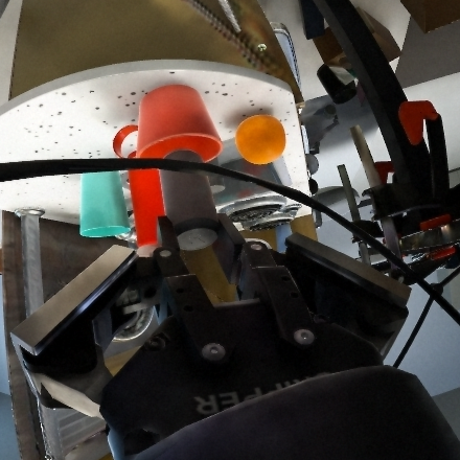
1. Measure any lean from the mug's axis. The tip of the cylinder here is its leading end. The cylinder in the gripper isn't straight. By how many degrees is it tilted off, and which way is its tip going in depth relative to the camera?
21°, tip away from the camera
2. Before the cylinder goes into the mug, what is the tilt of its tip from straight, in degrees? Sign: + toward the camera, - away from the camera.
-21°
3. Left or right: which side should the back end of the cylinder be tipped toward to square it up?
Left
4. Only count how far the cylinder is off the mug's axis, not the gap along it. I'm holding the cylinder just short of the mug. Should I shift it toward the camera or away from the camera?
I should shift it away from the camera.
